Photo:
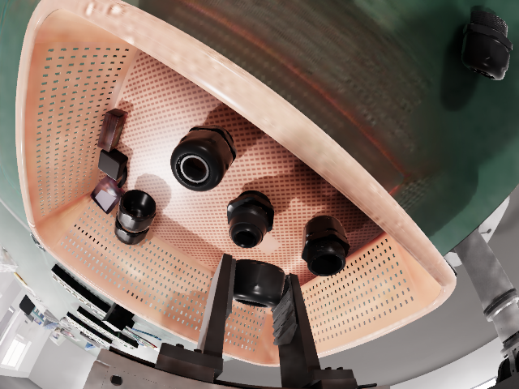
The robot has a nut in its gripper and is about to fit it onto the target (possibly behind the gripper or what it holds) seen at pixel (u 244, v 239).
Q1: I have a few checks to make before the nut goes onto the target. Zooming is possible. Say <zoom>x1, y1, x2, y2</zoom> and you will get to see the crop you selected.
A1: <zoom>200, 190, 320, 310</zoom>
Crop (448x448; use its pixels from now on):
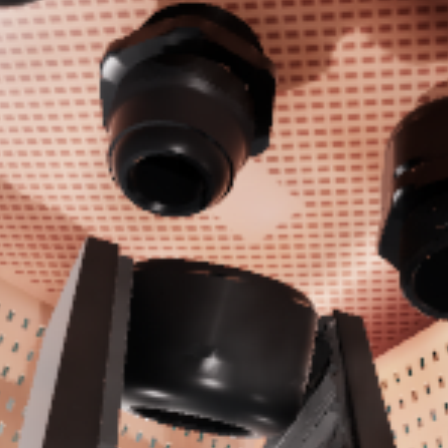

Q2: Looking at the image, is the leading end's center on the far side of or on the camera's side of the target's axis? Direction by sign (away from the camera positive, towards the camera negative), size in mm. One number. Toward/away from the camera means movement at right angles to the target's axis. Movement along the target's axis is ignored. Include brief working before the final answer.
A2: Leading end at (219, 293), target at (166, 184)
Gap along the axis ≈ 20.3 mm
Pushed straight on, it lands at (232, 218)
Its miss has a component of 20.0 px away from the camera
Scale that way ≈ 3.25 px/mm
Offset = 20.0 / 3.25 = 6.2 mm
Answer: 6.2

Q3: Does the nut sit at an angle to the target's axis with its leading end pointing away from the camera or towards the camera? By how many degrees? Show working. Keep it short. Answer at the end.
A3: If it were straight, the nut would be seen about 53° from end-on
It's seen about 74° from end-on
Its tail end leans 74 - 53 = 21° away from the camera, so its leading end points towards the camera
Answer: towards, 21°

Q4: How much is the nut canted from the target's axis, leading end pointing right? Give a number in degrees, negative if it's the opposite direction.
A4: 1

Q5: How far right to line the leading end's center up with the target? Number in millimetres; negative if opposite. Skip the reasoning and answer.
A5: -14.8

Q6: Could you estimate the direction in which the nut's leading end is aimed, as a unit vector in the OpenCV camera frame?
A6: [0.20, -0.81, 0.56]

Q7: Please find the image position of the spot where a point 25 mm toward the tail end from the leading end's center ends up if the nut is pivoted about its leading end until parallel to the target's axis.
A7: (201, 400)

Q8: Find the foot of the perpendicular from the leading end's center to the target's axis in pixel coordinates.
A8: (147, 258)
